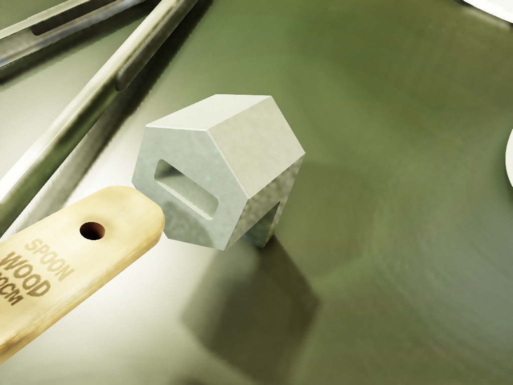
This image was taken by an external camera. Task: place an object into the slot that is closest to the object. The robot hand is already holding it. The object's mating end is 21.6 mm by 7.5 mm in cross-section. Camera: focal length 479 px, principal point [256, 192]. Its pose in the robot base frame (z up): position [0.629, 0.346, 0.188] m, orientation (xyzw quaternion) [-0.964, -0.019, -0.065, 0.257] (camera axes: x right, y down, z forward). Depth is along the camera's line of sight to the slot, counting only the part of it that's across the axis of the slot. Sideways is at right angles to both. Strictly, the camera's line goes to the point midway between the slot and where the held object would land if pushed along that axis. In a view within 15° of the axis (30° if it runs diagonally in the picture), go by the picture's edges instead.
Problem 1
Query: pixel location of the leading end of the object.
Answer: [147, 204]

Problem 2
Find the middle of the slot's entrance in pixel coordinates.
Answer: [185, 189]

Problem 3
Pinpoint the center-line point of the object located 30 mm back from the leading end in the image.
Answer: [64, 258]

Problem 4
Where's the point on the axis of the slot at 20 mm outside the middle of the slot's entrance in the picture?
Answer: [140, 218]

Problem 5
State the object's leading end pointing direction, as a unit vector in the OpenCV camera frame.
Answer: [0.48, -0.41, 0.78]

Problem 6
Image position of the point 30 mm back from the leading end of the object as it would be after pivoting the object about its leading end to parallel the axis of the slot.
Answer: [63, 257]

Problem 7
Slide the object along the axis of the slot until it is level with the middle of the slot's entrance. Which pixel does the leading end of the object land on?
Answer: [174, 187]

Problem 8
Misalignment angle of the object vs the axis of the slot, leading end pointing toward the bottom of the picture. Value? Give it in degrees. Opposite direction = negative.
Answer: 0

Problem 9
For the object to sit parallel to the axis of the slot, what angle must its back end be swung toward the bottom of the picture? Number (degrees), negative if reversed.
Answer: 0

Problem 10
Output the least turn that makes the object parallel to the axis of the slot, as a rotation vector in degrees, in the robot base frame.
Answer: [0, 0, -1]

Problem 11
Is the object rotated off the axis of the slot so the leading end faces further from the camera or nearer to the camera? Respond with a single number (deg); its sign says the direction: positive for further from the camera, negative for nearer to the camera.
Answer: 0

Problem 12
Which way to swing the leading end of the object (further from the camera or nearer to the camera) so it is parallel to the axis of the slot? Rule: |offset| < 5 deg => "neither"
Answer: neither

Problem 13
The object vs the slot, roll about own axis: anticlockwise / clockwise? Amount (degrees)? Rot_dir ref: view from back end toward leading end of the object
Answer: 0 deg

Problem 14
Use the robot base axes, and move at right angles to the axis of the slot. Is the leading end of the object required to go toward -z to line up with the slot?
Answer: No

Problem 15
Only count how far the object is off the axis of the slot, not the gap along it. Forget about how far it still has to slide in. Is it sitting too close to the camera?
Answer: No
